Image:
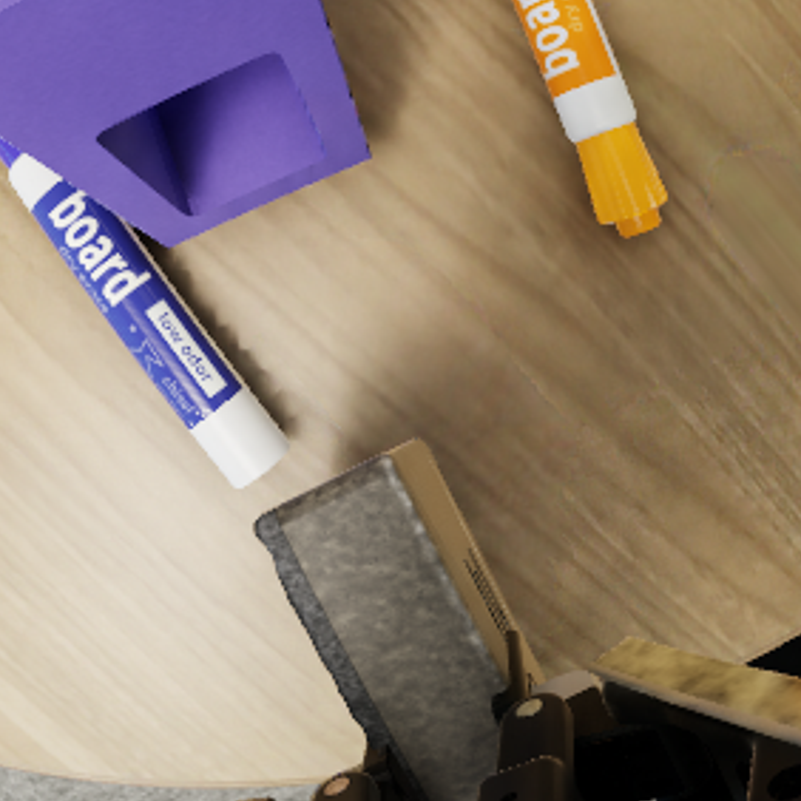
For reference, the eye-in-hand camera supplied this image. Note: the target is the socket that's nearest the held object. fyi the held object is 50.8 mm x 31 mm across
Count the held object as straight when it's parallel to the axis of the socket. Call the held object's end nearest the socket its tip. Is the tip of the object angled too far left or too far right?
Too far left
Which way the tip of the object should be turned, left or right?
It should be turned to the right.
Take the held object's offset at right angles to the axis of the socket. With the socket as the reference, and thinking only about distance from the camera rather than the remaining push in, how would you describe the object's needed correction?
Closer to the camera
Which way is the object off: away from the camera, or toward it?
away
